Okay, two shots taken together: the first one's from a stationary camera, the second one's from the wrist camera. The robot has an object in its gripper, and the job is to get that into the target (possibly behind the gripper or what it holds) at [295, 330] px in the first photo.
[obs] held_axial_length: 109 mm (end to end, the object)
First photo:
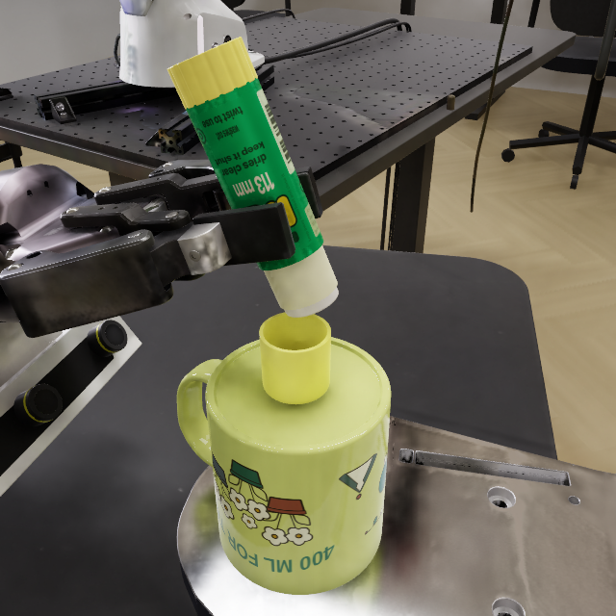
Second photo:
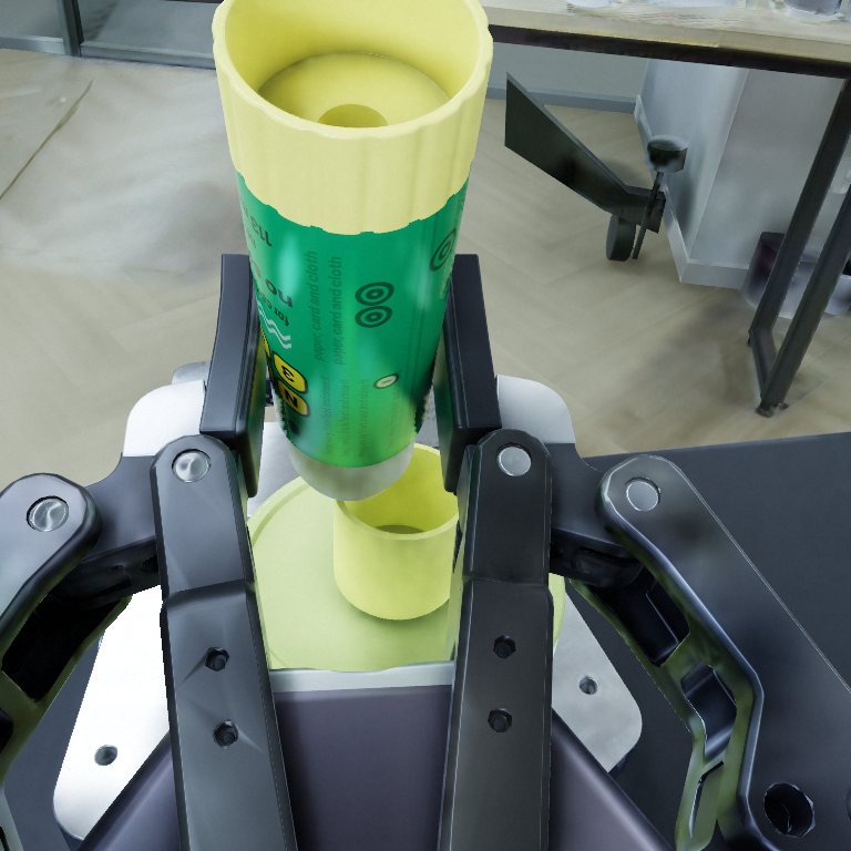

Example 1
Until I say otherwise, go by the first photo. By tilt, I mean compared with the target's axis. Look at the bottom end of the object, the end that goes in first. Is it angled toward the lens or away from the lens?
toward
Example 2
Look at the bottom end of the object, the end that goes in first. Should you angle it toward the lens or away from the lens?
away
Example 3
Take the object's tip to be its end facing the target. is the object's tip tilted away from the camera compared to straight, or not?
no
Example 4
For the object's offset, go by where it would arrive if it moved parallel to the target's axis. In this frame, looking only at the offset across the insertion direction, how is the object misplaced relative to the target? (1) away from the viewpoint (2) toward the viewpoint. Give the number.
1
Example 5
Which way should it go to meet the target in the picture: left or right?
Left
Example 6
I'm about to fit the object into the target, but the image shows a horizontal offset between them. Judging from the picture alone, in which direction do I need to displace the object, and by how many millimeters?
Left, 7.7 mm.
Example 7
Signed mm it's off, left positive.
-7.7 mm
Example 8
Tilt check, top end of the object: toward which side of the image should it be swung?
Right
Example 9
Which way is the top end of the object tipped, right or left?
It's tipped left.
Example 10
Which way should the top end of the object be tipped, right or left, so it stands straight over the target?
It should be tipped right.
